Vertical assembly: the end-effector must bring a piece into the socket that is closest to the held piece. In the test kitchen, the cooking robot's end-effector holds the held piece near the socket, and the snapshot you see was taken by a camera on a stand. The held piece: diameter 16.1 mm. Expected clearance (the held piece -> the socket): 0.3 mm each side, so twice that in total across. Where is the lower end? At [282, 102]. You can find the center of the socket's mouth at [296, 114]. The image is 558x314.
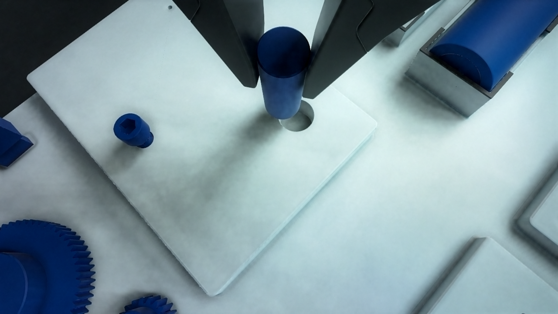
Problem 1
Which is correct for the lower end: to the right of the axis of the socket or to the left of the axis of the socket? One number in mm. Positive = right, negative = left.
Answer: -6.0
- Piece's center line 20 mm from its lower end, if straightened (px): [280, 77]
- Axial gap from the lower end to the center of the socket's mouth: 8.0 mm
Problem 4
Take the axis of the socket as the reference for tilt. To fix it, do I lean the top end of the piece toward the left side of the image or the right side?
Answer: Left side
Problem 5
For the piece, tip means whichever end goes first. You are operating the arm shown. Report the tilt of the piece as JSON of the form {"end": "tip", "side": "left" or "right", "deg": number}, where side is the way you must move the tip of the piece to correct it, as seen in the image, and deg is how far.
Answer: {"end": "tip", "side": "right", "deg": 2}
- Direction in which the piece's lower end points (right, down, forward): [0.01, 0.13, 0.99]
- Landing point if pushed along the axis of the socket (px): [283, 110]
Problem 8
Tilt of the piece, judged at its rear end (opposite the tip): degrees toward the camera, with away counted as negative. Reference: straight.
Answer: 11°
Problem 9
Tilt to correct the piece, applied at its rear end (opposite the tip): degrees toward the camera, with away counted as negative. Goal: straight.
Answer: -11°
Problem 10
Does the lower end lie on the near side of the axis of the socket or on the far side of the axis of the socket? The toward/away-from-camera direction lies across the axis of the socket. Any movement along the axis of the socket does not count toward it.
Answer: Far side
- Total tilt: 11 degrees
